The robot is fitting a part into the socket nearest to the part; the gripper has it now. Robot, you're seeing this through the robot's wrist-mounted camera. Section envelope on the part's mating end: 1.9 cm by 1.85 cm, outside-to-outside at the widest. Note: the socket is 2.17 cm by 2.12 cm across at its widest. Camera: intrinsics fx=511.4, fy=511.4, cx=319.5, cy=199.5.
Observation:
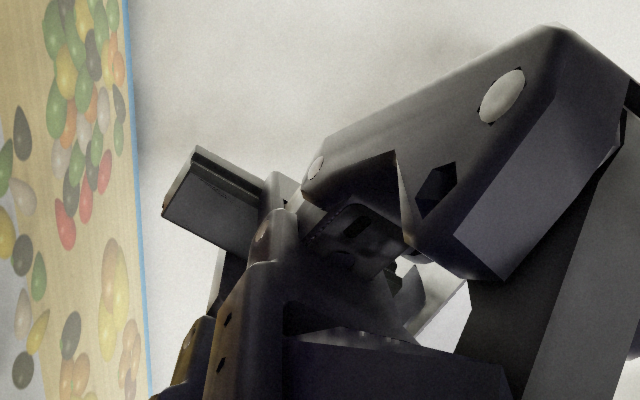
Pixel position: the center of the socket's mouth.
[398, 307]
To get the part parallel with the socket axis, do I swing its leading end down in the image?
yes
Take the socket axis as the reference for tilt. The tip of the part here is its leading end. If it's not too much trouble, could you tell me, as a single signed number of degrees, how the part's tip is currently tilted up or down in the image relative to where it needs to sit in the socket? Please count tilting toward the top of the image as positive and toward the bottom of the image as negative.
+4°
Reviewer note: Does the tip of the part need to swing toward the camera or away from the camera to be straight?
The tip needs to swing 8° toward the camera.
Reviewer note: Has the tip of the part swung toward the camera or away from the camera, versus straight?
The tip has swung 8° away from the camera.
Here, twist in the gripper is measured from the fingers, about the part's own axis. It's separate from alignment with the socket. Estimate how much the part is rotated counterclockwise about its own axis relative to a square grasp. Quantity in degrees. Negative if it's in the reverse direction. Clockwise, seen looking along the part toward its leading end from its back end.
-2
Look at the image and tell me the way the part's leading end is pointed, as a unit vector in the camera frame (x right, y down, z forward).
[0.82, 0.46, 0.35]
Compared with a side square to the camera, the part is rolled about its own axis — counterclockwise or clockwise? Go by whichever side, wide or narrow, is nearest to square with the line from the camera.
clockwise
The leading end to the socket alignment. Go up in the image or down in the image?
down
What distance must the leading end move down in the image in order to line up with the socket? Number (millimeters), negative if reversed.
+2.2
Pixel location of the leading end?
[380, 288]
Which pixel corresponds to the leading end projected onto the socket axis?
[387, 301]
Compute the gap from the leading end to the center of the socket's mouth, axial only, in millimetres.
3.9
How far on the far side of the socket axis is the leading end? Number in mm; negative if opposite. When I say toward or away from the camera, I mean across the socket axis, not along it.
+9.3
